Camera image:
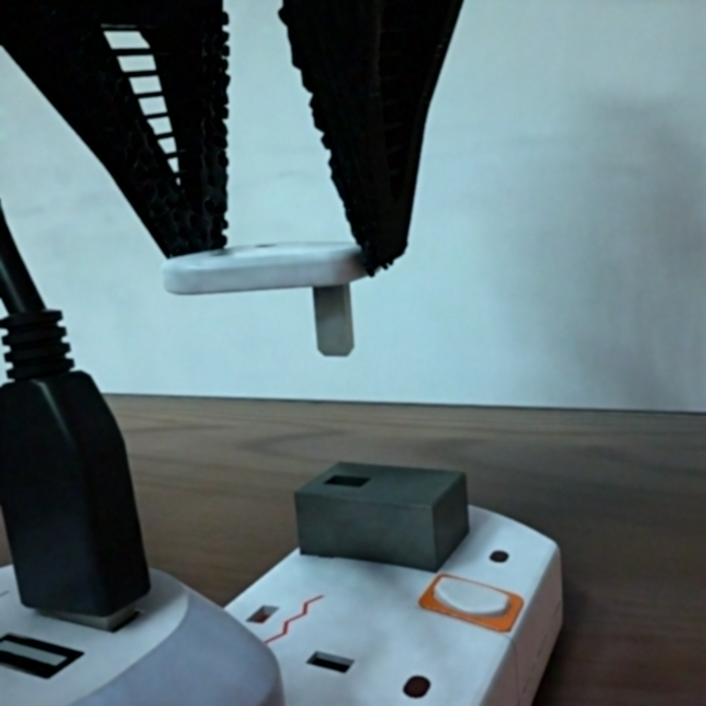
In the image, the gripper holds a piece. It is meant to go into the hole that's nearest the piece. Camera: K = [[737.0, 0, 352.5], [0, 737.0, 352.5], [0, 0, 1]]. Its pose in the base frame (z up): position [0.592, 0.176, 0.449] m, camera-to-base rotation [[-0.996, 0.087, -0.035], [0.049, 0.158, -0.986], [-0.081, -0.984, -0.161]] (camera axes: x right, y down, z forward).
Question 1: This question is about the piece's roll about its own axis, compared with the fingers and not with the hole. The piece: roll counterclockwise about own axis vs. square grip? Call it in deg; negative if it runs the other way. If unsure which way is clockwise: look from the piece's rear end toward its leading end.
+2
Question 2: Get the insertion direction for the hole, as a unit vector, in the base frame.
[0.00, 0.00, -1.00]
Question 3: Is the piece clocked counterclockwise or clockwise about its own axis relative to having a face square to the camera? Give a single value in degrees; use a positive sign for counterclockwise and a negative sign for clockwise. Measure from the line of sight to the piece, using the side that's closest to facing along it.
-26
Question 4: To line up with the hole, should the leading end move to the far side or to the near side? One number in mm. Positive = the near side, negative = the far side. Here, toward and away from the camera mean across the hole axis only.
-9
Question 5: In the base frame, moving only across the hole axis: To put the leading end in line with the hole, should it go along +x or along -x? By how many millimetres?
0 mm
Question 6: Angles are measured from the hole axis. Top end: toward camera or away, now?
toward
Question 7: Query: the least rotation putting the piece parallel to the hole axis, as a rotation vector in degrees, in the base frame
[3, 0, 0]
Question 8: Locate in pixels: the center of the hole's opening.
[347, 481]
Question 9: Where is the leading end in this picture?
[336, 355]
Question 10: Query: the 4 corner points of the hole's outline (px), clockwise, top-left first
[321, 483], [334, 475], [372, 478], [360, 487]
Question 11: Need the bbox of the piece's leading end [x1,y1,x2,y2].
[318, 353, 354, 358]
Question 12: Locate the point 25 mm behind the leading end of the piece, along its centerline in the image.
[328, 248]
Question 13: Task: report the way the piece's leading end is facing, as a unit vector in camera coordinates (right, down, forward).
[0.07, 0.97, 0.22]
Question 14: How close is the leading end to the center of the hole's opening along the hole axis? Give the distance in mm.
34 mm
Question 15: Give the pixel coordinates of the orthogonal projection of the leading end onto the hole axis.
[335, 349]
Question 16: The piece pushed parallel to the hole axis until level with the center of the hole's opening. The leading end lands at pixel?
[348, 493]
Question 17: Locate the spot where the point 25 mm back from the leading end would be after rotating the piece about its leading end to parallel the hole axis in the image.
[327, 248]
